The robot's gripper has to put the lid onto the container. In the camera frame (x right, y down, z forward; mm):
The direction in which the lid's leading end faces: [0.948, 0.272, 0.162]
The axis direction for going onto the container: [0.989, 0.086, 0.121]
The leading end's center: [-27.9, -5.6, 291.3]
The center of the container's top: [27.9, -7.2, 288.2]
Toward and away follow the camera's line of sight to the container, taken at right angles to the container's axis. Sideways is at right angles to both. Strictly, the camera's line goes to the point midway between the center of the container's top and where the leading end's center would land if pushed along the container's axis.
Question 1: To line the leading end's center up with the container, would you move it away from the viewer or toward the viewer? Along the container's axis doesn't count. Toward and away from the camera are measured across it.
toward
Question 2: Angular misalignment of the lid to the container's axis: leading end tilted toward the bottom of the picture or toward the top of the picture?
down
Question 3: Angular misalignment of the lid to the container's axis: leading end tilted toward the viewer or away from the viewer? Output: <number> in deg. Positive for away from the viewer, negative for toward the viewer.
+2
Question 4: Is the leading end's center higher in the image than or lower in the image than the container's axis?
lower
